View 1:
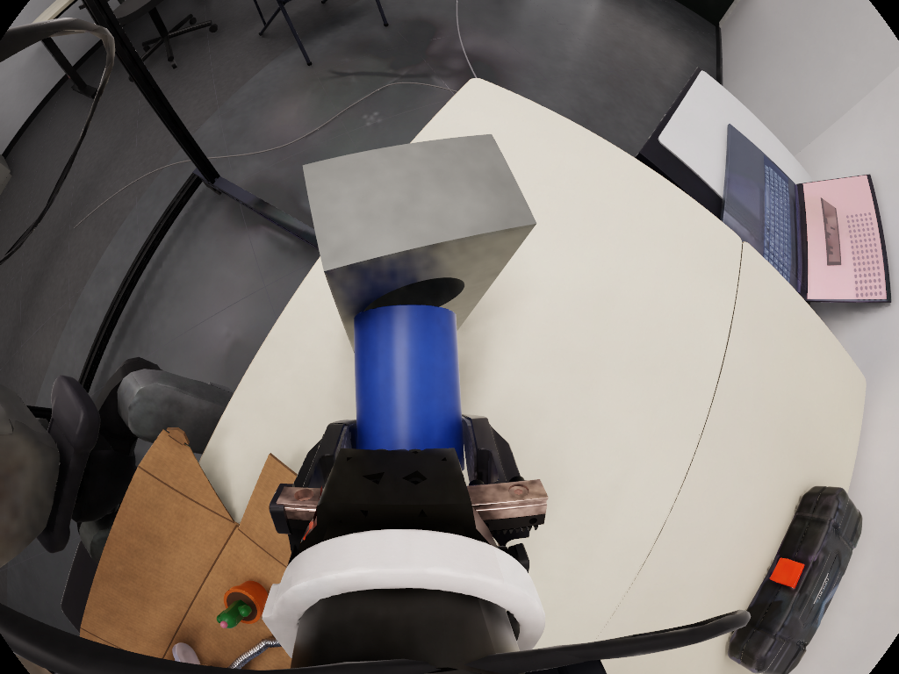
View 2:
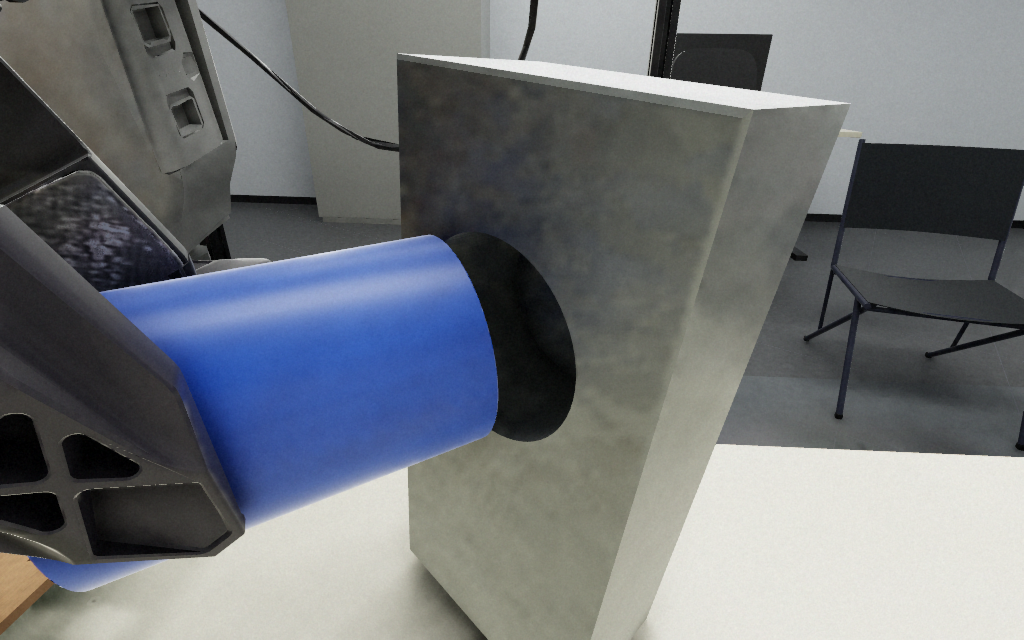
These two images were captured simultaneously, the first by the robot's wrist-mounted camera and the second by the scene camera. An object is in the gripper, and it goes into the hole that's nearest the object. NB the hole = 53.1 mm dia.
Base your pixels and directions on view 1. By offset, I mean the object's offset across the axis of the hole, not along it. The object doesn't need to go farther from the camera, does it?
Yes, it does.
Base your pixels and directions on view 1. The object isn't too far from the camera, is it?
No, it isn't.
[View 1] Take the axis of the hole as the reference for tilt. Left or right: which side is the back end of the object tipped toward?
Left
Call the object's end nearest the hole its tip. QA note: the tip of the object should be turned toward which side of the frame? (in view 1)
Left
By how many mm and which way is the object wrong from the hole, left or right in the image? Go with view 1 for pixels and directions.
7 mm left
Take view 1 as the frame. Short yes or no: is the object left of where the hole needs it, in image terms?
Yes
